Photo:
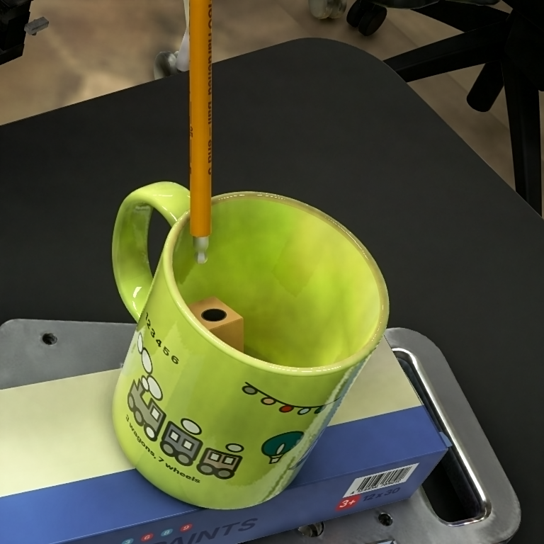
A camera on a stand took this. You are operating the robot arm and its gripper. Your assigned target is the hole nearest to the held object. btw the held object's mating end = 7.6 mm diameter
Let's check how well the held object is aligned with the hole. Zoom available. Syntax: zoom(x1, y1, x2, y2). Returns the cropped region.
zoom(90, 190, 280, 380)
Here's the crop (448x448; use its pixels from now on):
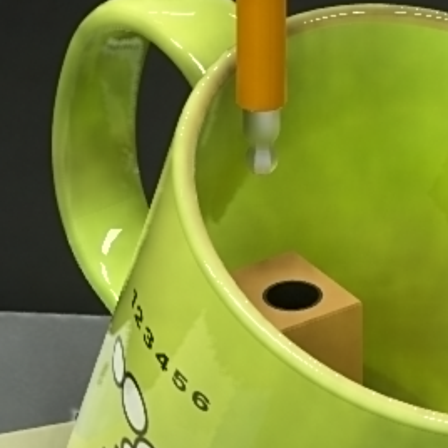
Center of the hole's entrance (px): (292, 295)
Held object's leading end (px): (261, 171)
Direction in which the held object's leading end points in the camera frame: [-0.02, 0.92, 0.39]
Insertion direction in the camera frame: [0.00, 0.88, 0.48]
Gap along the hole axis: 21 mm
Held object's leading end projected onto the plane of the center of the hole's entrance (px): (264, 287)
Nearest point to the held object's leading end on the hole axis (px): (290, 178)
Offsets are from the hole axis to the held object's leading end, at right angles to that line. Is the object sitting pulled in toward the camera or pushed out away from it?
Pushed out away from the camera, 3 mm.
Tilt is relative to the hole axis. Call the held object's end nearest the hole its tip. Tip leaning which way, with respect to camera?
Toward the camera.
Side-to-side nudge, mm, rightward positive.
4 mm
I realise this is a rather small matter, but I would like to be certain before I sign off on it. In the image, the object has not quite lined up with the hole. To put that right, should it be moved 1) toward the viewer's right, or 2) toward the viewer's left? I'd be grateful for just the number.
1
